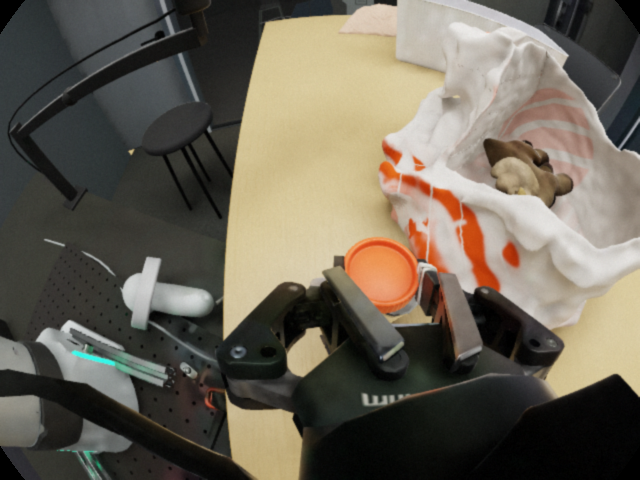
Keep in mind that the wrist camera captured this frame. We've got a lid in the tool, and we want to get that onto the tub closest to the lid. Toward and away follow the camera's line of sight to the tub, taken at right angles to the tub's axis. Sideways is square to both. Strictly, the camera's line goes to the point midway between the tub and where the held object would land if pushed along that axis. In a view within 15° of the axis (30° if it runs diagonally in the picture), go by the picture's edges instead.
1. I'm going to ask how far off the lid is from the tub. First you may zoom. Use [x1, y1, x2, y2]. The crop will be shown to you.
[270, 180, 450, 360]
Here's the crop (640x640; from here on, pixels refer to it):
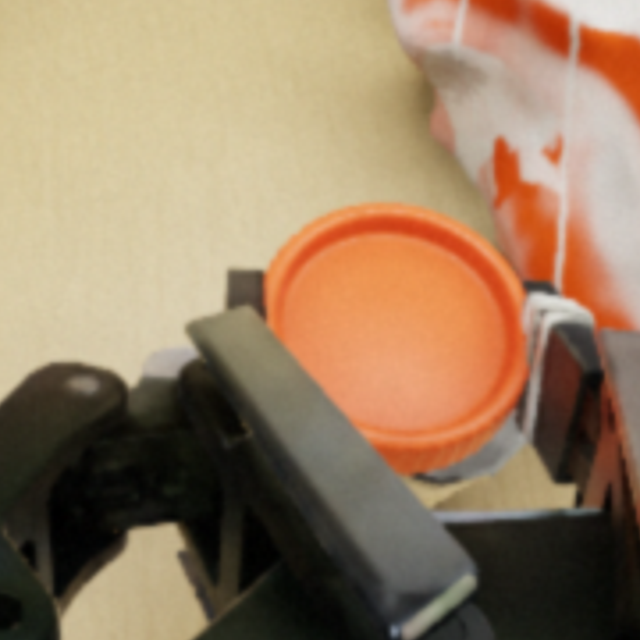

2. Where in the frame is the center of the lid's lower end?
[389, 343]

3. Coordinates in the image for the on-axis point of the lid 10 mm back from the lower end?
[400, 316]

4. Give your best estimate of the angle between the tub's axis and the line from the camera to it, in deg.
23.1 degrees

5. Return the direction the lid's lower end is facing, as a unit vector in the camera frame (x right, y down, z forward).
[0.01, 0.59, 0.81]

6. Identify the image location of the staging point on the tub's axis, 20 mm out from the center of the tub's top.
[462, 339]

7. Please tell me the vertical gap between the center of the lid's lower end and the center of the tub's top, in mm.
17.4 mm

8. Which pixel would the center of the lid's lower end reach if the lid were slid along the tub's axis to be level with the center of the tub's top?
[376, 375]

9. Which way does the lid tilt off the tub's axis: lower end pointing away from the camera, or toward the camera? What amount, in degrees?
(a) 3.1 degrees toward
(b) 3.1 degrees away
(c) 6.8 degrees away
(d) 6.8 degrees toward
d

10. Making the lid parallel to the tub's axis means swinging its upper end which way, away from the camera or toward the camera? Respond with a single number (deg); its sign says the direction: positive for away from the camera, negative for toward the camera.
-6.8
